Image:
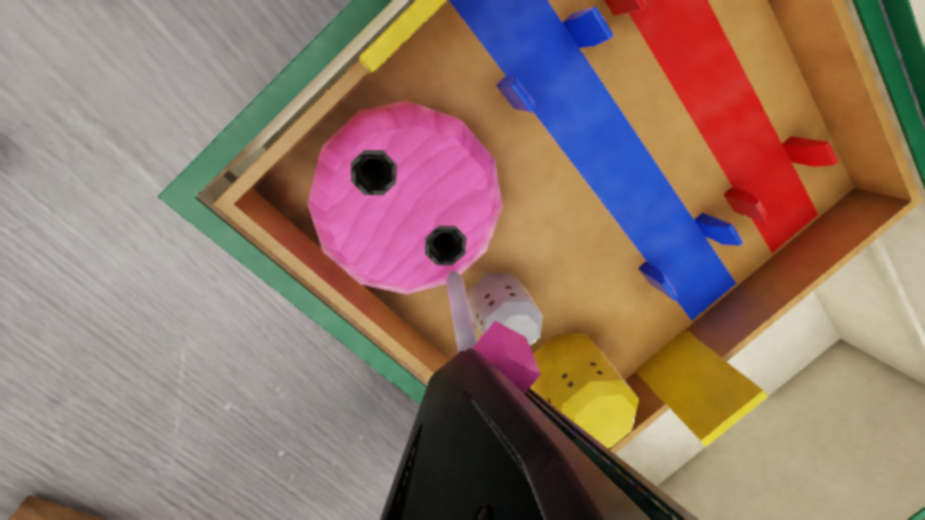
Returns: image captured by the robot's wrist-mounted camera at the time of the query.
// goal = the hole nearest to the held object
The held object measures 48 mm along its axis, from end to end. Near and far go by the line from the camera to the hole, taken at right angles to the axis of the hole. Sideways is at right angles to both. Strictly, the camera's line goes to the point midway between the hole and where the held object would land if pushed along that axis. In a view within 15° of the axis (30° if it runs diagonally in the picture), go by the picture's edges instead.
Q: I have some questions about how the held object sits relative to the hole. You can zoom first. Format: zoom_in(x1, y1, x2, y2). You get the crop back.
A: zoom_in(380, 200, 530, 350)
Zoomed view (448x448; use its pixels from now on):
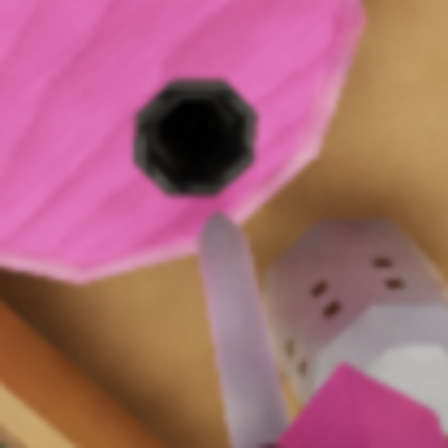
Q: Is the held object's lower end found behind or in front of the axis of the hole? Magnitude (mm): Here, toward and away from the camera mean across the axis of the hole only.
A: 7.1 mm behind
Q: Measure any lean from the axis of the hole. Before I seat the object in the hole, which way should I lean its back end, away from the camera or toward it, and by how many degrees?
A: Toward the camera, by 2.7 degrees.
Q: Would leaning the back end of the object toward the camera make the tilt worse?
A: No
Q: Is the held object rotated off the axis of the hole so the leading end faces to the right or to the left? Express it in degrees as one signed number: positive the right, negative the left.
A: 6.8
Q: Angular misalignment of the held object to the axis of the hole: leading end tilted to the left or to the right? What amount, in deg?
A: 6.8° right
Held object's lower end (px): (217, 220)
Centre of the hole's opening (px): (195, 138)
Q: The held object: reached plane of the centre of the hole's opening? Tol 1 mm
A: Yes
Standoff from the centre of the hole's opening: 0.4 mm
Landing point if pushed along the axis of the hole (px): (216, 218)
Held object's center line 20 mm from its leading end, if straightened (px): (270, 328)
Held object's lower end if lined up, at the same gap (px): (196, 140)
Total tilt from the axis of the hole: 7.3°
